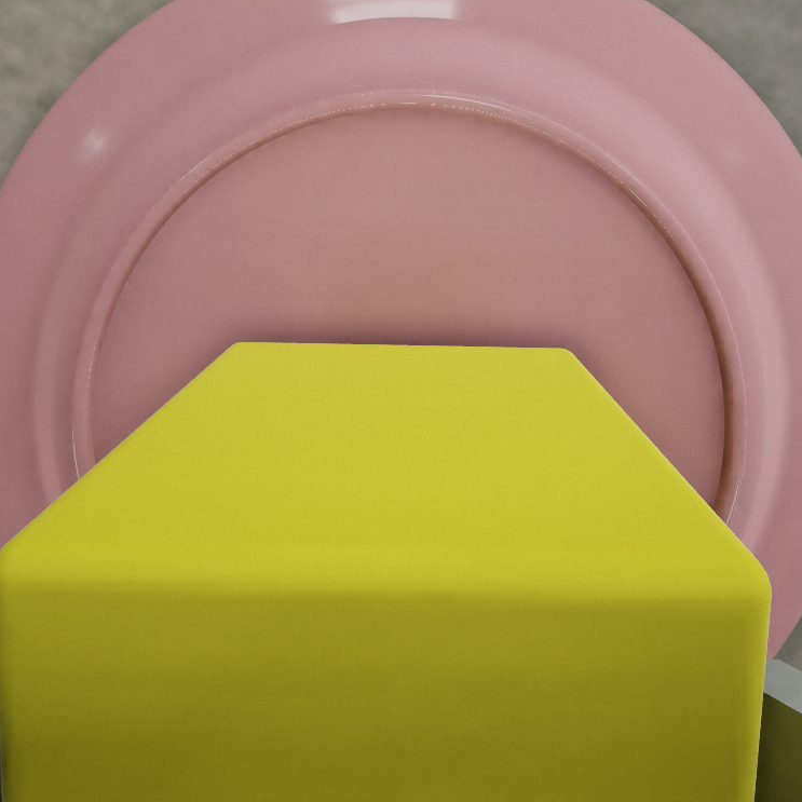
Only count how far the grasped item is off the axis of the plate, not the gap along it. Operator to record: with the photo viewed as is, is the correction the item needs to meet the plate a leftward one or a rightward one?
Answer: Rightward
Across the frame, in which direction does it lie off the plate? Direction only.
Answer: left
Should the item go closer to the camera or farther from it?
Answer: Closer
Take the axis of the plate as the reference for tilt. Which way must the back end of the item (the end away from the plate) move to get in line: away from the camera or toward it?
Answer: Toward it
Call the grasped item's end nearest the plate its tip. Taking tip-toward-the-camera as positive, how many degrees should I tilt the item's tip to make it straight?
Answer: -4 degrees
